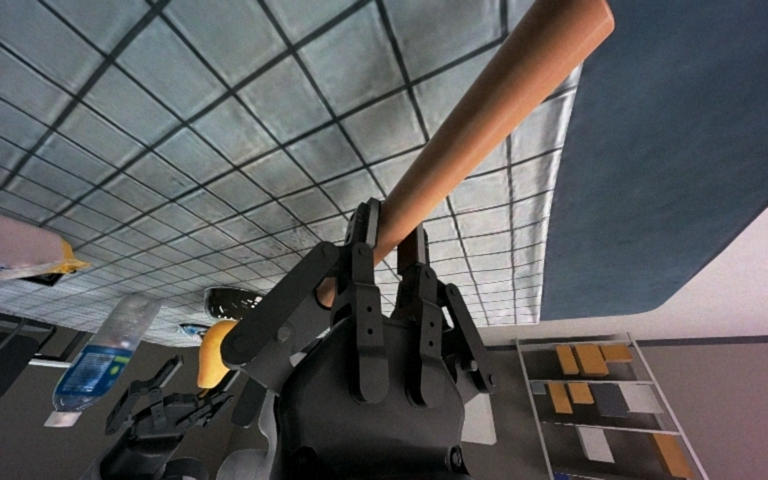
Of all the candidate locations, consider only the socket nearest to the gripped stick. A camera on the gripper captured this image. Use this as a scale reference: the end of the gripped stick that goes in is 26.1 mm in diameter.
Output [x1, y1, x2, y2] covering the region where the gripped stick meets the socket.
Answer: [280, 230, 380, 330]
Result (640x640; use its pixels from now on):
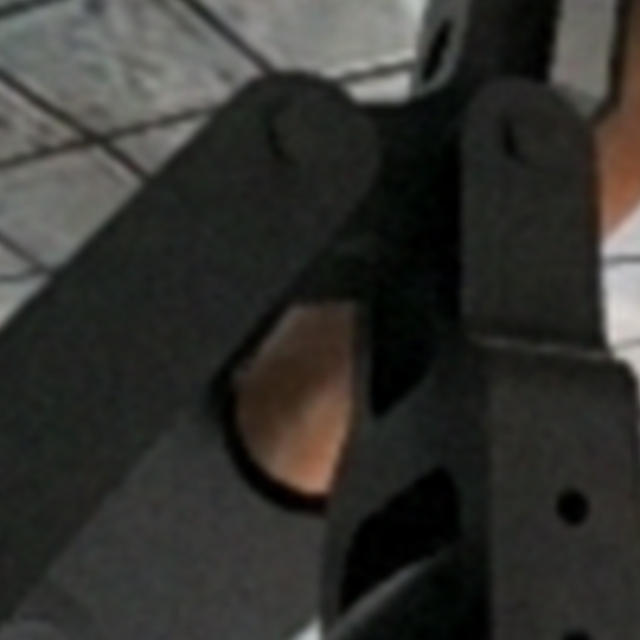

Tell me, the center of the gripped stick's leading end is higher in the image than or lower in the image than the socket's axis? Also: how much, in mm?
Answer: 0 mm

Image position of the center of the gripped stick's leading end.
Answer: [316, 413]

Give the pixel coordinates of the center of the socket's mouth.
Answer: [314, 421]

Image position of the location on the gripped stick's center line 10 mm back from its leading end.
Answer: [338, 388]

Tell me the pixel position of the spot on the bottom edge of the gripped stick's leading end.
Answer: [307, 492]

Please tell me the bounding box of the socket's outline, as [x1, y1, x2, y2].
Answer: [221, 332, 401, 515]

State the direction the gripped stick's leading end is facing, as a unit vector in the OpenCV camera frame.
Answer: [-0.50, 0.55, 0.67]

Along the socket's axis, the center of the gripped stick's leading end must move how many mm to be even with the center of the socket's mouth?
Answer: 3 mm

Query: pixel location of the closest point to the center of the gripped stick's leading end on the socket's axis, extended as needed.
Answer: [320, 415]

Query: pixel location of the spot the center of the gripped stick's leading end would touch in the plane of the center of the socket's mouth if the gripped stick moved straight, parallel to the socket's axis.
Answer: [310, 419]
